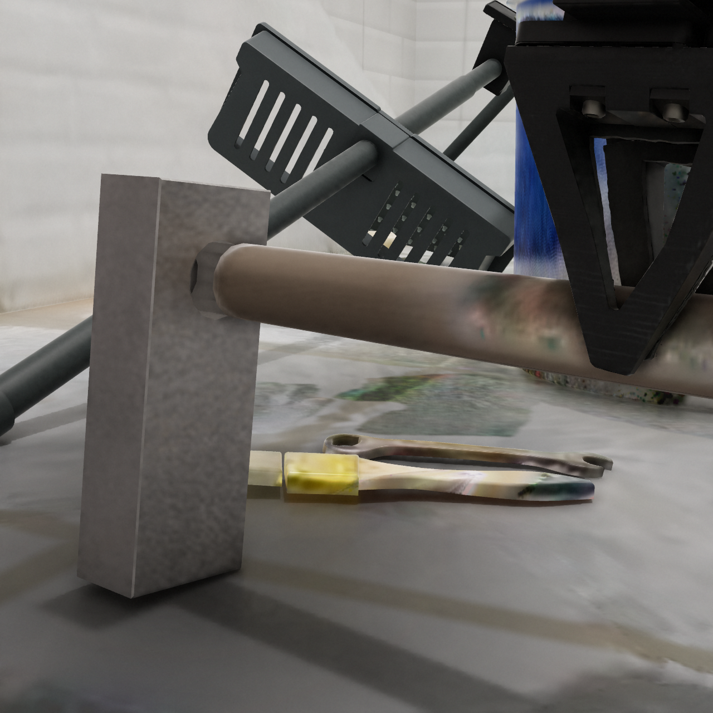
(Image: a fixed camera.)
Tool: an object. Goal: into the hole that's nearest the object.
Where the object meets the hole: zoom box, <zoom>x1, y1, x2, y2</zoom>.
<zoom>90, 110, 420, 440</zoom>
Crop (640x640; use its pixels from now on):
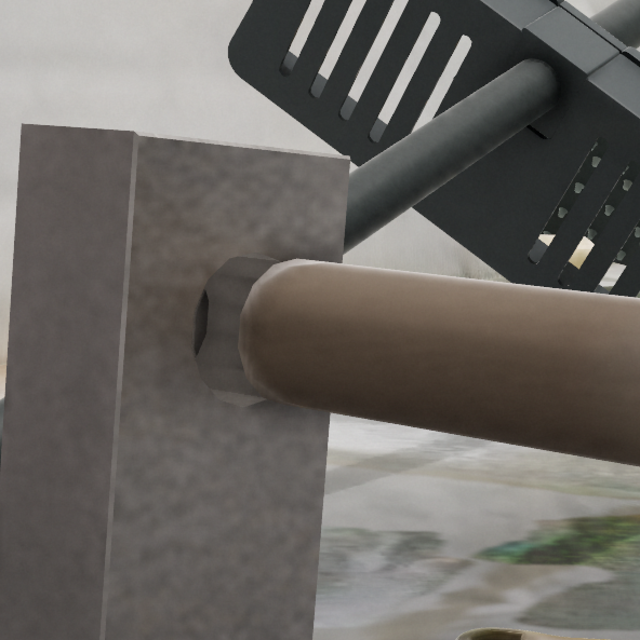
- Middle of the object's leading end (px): (289, 331)
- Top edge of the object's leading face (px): (299, 258)
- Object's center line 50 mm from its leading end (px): (513, 362)
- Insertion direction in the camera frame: [-0.79, -0.14, 0.60]
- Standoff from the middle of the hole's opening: 1 mm
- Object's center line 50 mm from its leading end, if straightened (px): (512, 363)
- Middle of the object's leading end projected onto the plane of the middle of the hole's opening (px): (285, 331)
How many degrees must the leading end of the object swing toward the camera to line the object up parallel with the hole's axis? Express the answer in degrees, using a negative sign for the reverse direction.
0
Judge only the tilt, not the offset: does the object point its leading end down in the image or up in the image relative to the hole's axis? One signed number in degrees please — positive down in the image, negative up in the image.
0
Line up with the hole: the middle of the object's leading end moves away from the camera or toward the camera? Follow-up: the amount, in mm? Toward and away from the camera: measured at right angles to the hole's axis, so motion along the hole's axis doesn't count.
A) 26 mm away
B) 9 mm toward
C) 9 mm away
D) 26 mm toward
B
